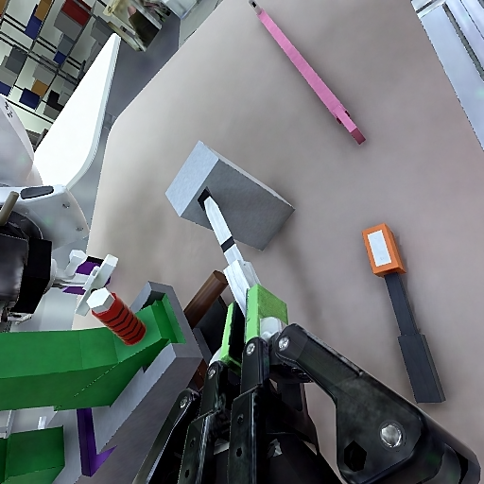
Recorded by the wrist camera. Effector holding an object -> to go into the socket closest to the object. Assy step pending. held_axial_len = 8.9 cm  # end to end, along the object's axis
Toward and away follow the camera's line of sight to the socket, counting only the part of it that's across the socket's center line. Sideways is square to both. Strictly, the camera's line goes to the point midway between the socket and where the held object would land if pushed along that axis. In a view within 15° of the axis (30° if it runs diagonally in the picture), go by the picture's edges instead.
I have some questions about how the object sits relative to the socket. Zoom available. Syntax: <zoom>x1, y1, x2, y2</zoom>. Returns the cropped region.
<zoom>170, 160, 290, 280</zoom>
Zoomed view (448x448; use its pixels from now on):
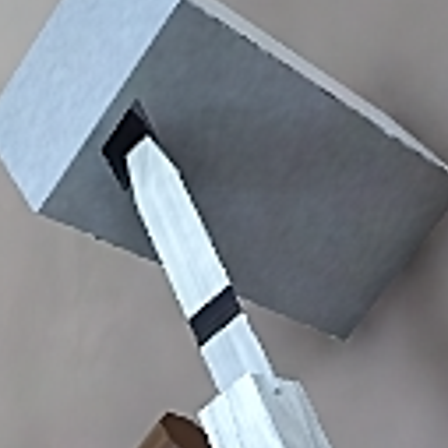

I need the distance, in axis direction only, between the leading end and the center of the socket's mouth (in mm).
3.4 mm

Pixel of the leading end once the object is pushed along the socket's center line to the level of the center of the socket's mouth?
(132, 144)

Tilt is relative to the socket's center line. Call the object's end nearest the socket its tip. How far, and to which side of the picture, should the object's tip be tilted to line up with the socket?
11° to the left

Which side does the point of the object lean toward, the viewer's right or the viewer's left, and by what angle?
The viewer's right, 11°

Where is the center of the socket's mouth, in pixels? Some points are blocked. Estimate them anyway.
(130, 146)

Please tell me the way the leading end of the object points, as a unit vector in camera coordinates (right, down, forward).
[-0.39, -0.79, 0.47]

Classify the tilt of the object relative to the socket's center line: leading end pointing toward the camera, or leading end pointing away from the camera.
toward

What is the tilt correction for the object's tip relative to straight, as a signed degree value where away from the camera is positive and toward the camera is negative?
+14°

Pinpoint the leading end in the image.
(139, 152)
